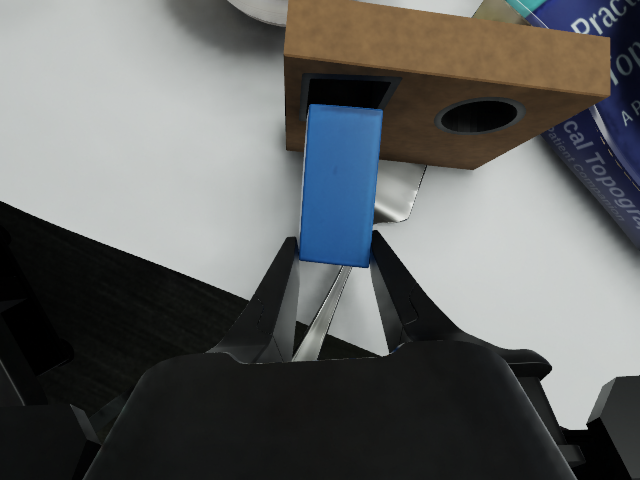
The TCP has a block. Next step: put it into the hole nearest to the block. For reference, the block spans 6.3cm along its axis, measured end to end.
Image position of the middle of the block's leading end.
(340, 115)
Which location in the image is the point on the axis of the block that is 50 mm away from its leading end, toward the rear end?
(331, 229)
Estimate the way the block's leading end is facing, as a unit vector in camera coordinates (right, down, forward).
[0.08, -0.99, -0.11]
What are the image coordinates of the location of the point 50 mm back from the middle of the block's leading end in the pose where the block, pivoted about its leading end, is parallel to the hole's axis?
(332, 228)
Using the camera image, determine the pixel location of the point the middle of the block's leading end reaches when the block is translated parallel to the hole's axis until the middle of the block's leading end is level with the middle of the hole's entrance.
(341, 105)
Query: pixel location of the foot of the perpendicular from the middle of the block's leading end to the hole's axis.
(342, 112)
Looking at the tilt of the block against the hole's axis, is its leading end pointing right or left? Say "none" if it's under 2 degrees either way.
none
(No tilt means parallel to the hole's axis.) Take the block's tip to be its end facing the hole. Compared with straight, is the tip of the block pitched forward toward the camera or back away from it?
The tip is pitched forward toward the camera.
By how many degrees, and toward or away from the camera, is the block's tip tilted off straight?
11.5 degrees, toward the camera.
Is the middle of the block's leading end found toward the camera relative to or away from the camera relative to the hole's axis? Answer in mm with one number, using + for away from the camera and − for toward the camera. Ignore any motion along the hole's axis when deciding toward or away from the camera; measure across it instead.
2.9
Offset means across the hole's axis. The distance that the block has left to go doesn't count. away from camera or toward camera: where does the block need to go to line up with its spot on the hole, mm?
toward camera, 2.9 mm
